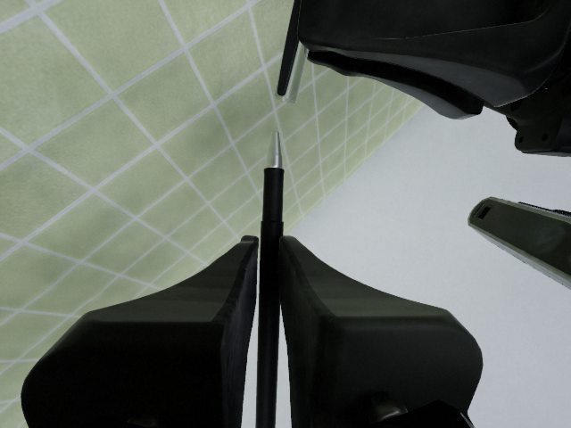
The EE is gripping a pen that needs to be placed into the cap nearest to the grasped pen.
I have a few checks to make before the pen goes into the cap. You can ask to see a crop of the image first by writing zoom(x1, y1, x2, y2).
zoom(200, 70, 350, 220)
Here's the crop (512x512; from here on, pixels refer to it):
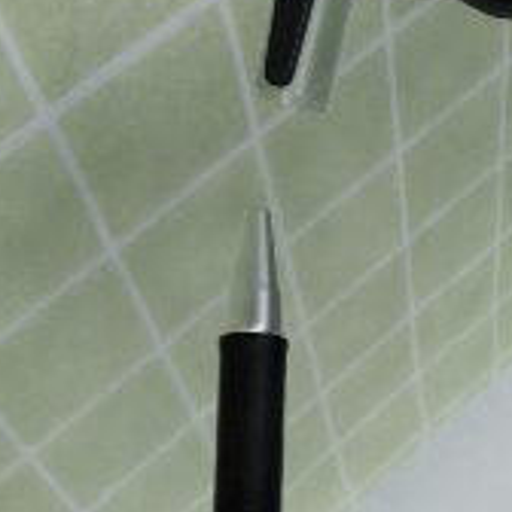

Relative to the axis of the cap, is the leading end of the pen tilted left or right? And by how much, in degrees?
10.4° left

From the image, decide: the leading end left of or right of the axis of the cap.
left

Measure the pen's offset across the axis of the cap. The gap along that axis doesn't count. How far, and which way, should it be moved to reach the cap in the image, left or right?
1.0 mm right

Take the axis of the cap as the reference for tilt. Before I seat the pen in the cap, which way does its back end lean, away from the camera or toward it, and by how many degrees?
Toward the camera, by 16.1 degrees.

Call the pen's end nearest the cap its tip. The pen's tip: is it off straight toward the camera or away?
Away, by 16.1°.

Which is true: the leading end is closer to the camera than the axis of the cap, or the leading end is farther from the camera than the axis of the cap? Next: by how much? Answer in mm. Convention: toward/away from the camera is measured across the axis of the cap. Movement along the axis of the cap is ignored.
Hard to tell from this view: somewhere between 8.0 mm closer and 2.0 mm farther. I'd look again from closer, or from another side.

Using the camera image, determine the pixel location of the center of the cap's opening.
(290, 101)

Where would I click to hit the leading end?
(257, 211)

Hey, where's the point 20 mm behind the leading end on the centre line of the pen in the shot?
(252, 376)

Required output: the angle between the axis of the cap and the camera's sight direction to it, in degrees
81.4

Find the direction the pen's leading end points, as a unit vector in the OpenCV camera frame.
[0.03, -1.00, 0.01]

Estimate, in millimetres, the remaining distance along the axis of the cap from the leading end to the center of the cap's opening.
13.2 mm

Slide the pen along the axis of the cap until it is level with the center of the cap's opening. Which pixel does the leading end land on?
(283, 96)

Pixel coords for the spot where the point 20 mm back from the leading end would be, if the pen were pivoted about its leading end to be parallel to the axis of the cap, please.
(222, 372)

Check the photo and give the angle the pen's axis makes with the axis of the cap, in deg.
19.1
